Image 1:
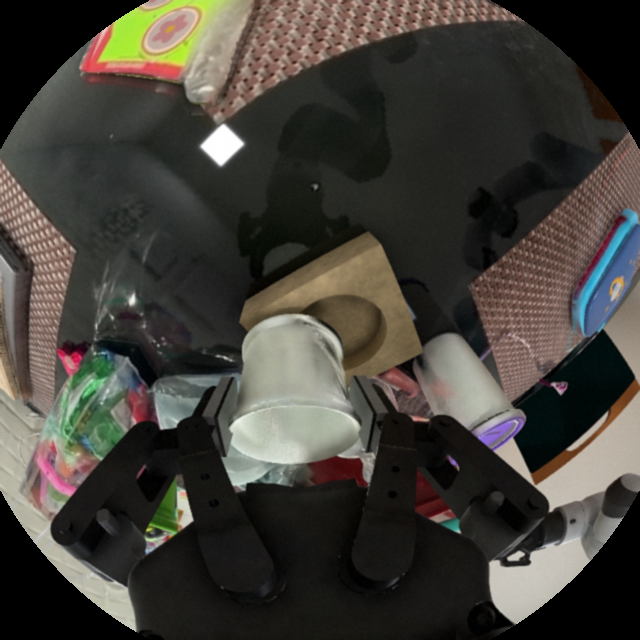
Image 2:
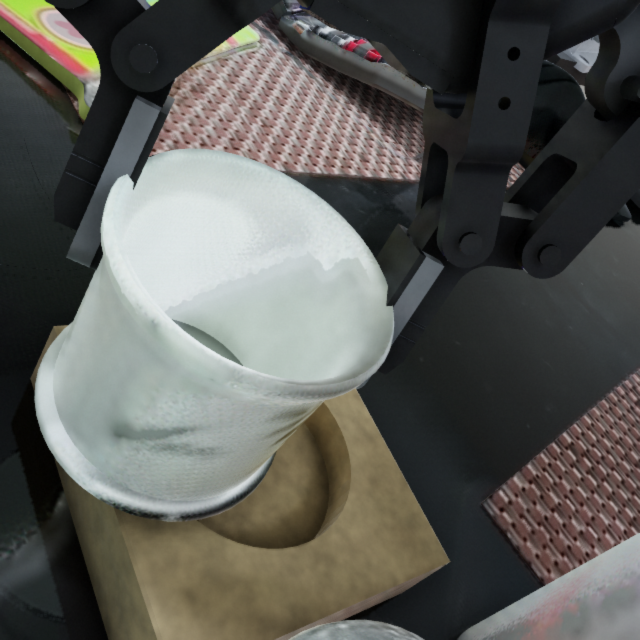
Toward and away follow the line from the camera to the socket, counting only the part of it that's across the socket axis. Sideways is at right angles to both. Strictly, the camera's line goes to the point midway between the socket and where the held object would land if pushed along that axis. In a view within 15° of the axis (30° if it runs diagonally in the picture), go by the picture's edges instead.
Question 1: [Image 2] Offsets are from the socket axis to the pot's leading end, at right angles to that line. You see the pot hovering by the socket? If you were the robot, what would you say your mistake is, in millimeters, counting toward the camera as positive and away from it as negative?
+17.0 mm

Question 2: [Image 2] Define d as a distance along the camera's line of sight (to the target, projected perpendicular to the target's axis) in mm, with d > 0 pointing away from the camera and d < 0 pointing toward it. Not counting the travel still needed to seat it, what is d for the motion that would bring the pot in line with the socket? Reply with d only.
17.0

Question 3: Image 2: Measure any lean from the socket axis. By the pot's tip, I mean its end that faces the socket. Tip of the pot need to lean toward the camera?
Yes

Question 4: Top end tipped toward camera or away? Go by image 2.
toward

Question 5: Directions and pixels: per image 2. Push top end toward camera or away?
away

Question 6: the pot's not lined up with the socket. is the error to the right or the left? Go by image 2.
to the left

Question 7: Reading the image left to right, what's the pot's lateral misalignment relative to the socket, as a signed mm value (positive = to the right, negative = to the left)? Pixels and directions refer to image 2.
-25.6 mm
